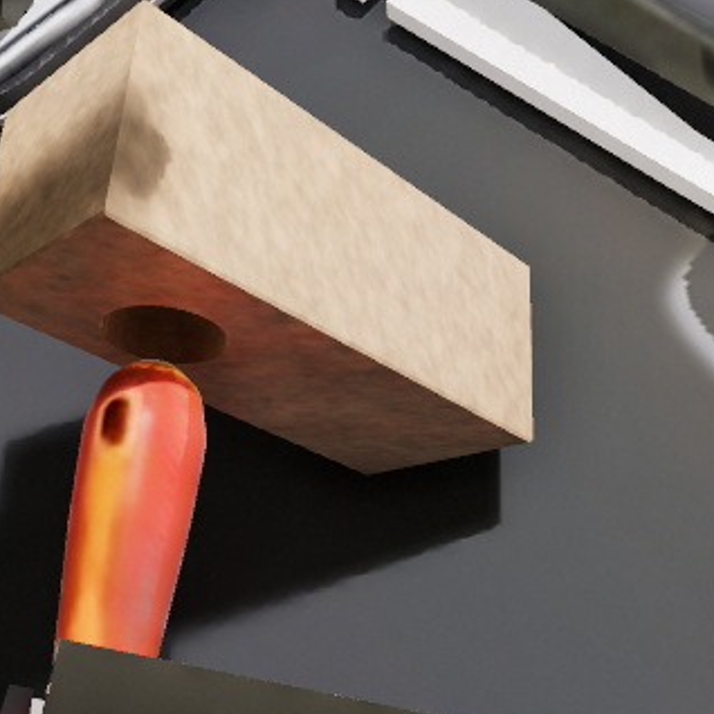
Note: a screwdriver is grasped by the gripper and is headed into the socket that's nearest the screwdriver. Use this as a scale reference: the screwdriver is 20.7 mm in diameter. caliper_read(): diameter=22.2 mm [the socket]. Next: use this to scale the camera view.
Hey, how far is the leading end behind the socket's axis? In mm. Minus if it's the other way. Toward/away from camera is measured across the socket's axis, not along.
+4
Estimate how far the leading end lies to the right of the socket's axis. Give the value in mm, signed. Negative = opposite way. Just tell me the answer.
0
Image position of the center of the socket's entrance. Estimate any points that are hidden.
x=163, y=336
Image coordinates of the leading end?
x=156, y=368
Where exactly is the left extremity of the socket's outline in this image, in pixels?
x=99, y=326
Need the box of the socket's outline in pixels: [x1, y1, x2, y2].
[99, 305, 228, 363]
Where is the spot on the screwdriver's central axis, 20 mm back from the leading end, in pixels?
x=137, y=478
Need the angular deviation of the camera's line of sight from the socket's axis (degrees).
65
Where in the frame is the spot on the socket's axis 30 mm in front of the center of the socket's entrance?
x=138, y=505
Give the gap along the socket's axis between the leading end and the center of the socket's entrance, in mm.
4
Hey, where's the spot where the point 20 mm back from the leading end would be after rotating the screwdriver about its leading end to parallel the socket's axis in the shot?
x=140, y=478
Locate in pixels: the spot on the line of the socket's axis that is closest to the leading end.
x=160, y=359
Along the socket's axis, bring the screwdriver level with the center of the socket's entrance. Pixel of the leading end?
x=160, y=345
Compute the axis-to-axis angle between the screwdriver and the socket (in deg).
2
